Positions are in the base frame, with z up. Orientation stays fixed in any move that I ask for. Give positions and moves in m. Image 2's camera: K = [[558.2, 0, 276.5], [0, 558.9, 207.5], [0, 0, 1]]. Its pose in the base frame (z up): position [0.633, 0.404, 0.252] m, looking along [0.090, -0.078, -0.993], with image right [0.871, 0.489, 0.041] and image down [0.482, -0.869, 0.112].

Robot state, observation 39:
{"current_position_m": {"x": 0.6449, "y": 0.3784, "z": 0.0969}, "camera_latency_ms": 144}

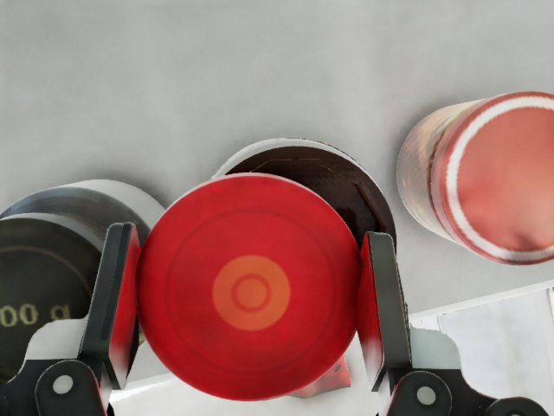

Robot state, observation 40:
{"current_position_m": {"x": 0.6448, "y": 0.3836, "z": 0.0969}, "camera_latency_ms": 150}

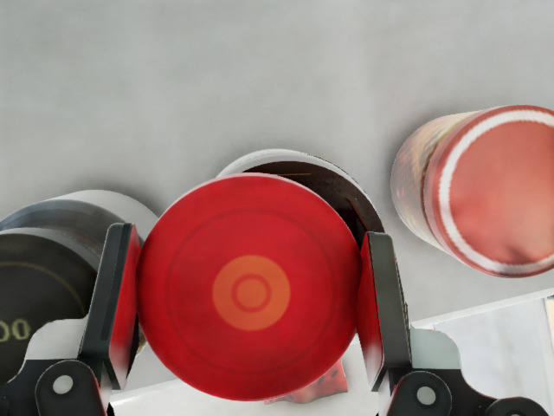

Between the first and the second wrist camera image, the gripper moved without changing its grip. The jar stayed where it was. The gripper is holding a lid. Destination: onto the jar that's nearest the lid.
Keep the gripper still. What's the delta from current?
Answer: {"x": 0.0000, "y": 0.0000, "z": 0.0000}
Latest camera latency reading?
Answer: 150 ms
